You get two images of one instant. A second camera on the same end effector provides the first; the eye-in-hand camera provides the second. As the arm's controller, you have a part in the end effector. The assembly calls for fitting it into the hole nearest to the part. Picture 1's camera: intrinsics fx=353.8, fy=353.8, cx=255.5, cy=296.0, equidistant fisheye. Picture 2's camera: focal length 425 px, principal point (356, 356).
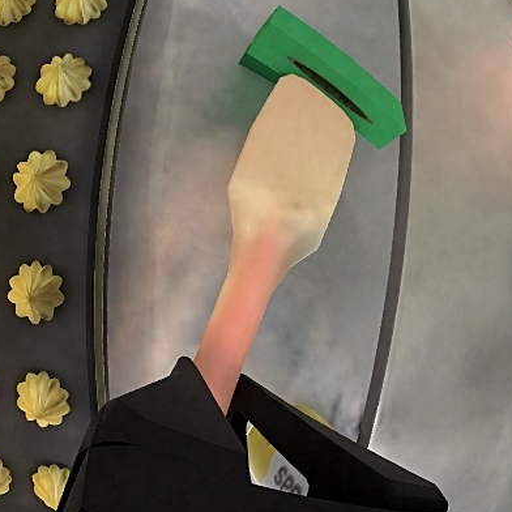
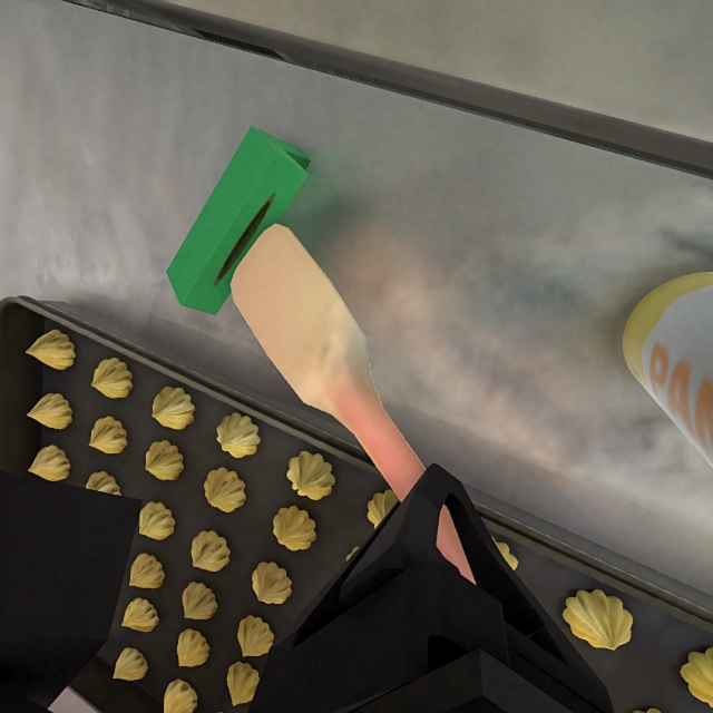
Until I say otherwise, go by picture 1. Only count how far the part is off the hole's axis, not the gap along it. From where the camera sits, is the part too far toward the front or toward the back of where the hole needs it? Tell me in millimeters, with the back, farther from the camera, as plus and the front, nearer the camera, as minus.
+1.8 mm
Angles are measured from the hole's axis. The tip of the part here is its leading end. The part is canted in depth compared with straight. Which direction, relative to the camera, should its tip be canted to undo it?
Away from the camera
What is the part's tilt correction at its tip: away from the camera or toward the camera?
The tip needs 5° away from the camera.
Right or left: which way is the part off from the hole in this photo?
It's off to the left.
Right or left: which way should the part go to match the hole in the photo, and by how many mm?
Right, 3.6 mm
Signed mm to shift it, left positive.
-3.6 mm
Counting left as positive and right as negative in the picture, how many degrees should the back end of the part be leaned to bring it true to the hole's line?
-9°
